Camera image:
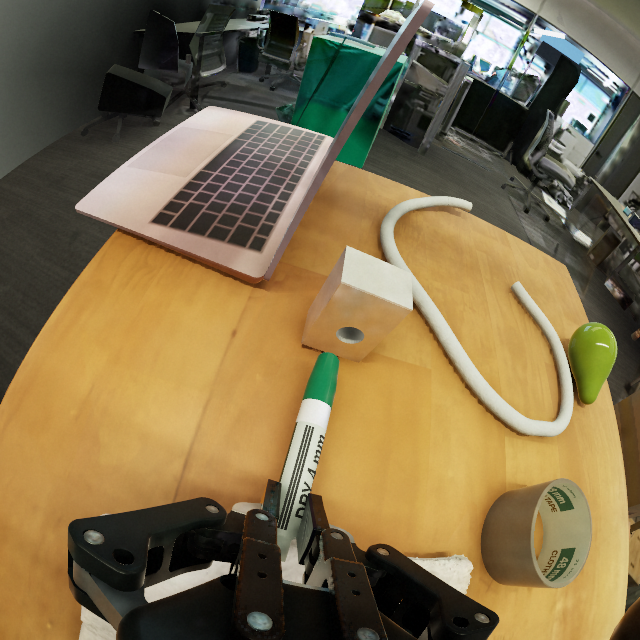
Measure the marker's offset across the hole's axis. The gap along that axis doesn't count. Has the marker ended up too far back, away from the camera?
Yes

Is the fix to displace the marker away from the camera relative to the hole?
No

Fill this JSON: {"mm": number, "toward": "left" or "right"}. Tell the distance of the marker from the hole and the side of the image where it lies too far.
{"mm": 11, "toward": "left"}

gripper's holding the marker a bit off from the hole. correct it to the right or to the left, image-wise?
to the right

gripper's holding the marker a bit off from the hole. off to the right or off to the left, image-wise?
to the left

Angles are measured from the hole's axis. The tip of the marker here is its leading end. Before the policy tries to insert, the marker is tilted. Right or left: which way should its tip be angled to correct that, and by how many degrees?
Left, 6 degrees

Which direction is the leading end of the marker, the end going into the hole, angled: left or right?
right

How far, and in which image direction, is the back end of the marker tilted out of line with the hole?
6° to the left

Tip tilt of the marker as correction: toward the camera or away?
As correction, the tip should be tilted 2° toward the camera.

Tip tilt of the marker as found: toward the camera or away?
As found, the tip is tilted 2° away from the camera.
